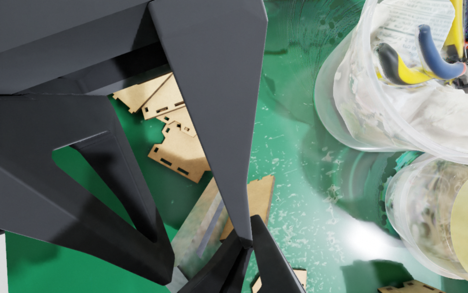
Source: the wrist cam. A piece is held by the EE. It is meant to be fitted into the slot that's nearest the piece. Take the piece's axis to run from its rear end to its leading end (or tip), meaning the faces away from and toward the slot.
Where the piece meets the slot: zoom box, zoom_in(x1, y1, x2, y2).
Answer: zoom_in(180, 140, 320, 280)
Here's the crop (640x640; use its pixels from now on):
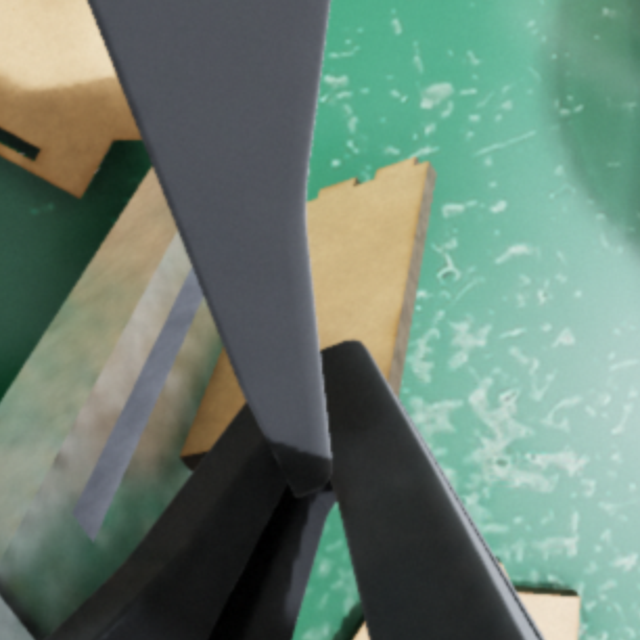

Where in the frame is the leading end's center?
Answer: [239, 322]

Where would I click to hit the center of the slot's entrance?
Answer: [168, 344]

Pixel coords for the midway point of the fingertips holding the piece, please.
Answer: [326, 371]

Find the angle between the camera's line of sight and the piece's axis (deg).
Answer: 57°

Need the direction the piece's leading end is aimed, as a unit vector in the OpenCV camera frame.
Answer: [-0.81, 0.37, 0.45]

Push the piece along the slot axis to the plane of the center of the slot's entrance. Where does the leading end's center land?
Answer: [228, 325]

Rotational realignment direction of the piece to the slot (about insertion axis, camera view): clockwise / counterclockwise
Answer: clockwise

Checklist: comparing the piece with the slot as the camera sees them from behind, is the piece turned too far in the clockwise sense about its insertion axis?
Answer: No

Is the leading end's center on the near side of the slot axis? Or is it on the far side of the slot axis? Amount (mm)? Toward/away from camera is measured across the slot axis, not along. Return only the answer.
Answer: far side, 17.4 mm

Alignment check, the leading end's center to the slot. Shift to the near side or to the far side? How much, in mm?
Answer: near side, 17.4 mm

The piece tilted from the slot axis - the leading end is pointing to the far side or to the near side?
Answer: far side

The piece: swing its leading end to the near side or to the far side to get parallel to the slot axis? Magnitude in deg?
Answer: near side, 3°
